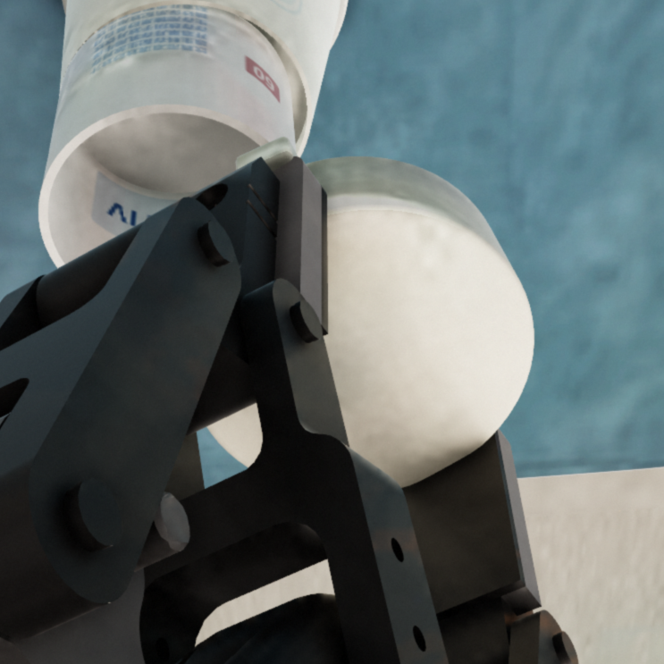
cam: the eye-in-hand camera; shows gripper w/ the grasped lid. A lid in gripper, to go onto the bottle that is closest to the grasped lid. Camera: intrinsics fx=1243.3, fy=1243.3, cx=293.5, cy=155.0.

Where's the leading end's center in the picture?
(347, 295)

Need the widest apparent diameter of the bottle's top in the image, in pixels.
264

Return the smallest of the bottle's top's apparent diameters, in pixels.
218

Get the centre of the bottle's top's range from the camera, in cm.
23.1 cm

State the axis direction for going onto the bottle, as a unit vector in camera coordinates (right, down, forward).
[-0.05, -0.52, 0.85]

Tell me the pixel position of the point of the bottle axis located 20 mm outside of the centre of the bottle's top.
(167, 284)

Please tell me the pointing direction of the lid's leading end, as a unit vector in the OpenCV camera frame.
[-0.09, -0.44, 0.89]

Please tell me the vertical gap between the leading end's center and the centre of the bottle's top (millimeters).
24.6

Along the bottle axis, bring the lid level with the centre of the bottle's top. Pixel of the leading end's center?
(335, 214)

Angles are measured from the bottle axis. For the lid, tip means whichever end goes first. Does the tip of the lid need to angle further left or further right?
Further right

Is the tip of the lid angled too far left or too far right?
Too far left

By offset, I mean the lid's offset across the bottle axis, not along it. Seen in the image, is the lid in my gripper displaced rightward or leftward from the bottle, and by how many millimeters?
Rightward, 30.5 mm

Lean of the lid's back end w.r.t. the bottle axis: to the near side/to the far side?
near side

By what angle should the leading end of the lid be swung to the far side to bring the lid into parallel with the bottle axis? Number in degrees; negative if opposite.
-5

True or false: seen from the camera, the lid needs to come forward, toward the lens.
True

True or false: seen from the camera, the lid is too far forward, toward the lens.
False
